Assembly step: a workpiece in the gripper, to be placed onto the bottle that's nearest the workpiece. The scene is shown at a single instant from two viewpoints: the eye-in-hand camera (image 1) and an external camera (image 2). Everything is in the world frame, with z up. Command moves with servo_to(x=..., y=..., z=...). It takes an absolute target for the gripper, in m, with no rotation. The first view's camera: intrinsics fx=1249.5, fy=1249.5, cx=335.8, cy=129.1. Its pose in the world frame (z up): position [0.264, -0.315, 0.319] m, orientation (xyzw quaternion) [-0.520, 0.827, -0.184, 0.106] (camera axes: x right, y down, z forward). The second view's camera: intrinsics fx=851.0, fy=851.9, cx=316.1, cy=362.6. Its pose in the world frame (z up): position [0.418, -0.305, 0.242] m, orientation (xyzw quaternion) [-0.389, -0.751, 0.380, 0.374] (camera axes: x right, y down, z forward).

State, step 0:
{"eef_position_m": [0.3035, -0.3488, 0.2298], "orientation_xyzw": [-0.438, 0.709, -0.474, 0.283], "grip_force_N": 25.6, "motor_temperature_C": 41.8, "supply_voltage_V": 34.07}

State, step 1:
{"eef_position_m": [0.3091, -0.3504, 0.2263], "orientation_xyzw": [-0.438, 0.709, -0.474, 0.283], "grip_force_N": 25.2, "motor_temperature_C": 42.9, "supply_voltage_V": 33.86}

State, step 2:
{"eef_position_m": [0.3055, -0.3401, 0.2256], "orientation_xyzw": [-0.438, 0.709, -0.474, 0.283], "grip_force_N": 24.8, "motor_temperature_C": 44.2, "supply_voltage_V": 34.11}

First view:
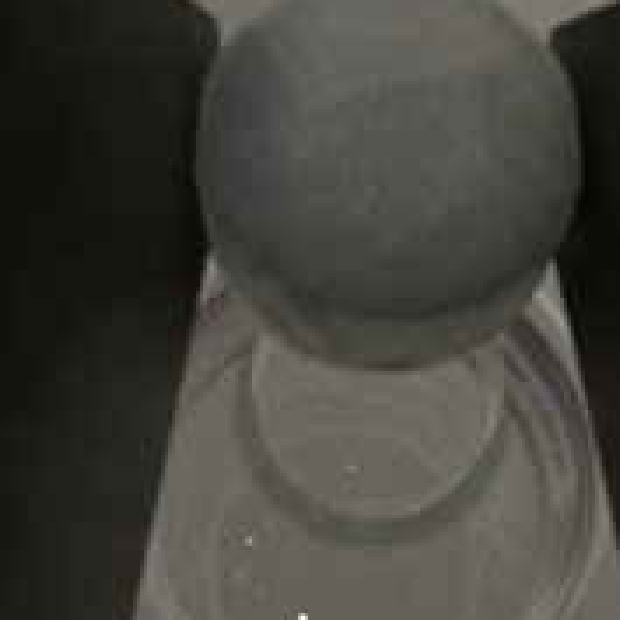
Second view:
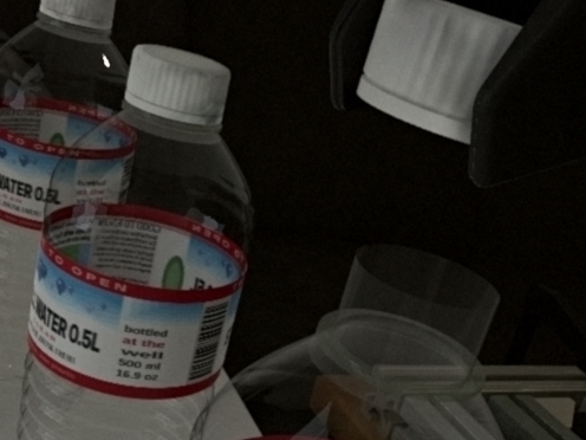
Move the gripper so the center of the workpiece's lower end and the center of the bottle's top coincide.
servo_to(x=0.2980, y=-0.3375, z=0.1873)

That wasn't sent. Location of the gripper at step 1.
[0.3091, -0.3504, 0.2263]

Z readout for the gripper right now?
0.2256

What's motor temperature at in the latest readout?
44.2 C

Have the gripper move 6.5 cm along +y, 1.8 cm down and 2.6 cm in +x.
servo_to(x=0.3315, y=-0.2751, z=0.2076)
